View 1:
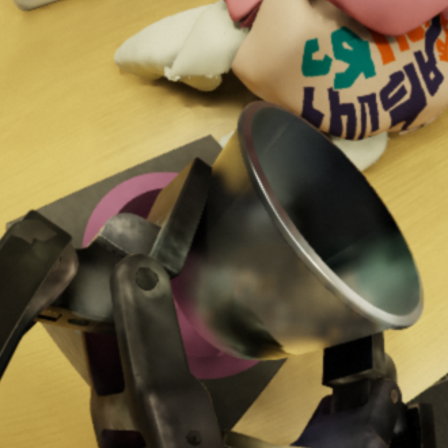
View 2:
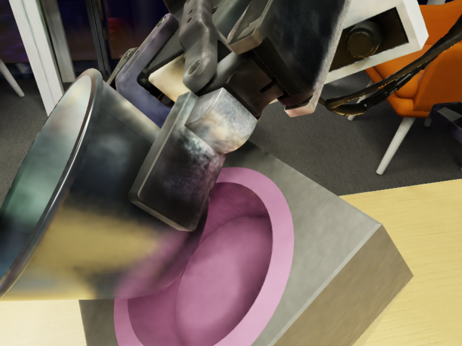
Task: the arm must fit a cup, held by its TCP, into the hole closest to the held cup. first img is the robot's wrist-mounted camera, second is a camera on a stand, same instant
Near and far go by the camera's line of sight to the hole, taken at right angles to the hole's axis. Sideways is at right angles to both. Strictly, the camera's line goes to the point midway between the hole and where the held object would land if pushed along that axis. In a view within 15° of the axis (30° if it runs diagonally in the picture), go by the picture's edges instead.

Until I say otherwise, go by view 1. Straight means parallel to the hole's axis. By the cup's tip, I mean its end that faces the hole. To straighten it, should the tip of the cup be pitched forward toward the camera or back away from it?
The tip should be pitched back away from the camera.

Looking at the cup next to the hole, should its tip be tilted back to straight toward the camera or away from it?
Its tip should be tilted back away from the camera.

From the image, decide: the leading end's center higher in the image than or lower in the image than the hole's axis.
Lower
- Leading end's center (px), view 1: (232, 286)
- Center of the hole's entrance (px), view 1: (196, 265)
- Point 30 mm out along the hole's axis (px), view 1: (235, 227)
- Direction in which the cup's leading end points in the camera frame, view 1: [-0.66, 0.62, 0.42]
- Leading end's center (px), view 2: (166, 223)
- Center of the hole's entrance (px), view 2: (193, 257)
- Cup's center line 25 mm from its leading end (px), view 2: (110, 203)
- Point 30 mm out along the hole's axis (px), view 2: (138, 223)
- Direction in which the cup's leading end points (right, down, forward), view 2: [0.71, 0.39, 0.58]
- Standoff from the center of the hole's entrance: 1.0 cm
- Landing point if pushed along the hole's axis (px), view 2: (182, 234)
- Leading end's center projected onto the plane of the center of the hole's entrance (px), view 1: (219, 296)

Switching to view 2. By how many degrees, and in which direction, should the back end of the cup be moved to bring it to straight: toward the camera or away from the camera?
6°, toward the camera

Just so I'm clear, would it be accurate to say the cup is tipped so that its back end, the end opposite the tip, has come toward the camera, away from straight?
No
